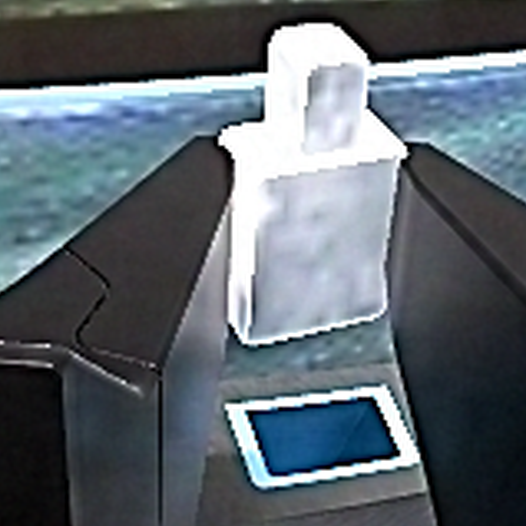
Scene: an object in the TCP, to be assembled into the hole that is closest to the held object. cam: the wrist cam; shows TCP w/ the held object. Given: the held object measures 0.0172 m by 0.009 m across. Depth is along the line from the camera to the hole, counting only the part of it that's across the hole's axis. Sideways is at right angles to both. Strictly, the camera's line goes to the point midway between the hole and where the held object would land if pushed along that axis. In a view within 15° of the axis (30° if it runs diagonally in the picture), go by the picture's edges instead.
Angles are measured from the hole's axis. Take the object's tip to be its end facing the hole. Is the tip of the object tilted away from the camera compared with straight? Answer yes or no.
no
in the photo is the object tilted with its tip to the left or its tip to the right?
right
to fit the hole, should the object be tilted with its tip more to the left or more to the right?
left
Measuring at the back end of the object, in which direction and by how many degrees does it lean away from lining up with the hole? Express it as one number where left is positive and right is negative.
+14°
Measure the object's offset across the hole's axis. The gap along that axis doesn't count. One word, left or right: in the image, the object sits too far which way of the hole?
left
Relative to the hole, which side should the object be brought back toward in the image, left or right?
Right
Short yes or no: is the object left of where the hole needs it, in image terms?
Yes
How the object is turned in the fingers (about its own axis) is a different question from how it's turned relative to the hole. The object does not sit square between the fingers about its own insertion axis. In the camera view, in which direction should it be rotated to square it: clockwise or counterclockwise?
Clockwise
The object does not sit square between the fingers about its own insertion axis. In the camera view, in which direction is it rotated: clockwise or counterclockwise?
Counterclockwise
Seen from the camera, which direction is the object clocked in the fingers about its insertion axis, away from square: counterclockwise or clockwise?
counterclockwise
